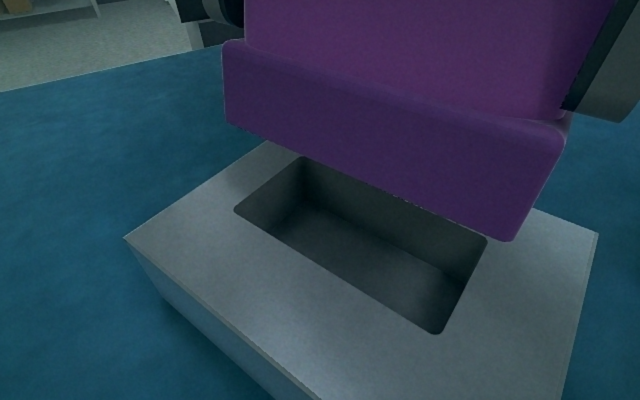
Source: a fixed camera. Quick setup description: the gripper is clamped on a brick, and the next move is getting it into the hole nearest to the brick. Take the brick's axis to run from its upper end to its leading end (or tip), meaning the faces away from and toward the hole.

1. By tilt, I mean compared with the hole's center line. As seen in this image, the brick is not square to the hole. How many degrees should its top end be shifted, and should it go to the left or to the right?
6 degrees, to the left
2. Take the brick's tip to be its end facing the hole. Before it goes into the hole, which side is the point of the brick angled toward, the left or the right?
It's angled toward the left.
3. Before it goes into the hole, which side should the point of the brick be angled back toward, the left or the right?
It should be angled back toward the right.
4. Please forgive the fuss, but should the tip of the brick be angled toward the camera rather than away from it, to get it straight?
No
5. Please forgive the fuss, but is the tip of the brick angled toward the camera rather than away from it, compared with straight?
Yes
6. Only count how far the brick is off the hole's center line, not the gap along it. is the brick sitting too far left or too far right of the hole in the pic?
too far right
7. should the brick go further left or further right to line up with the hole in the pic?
further left
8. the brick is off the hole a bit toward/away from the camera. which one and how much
toward, 2.5 mm
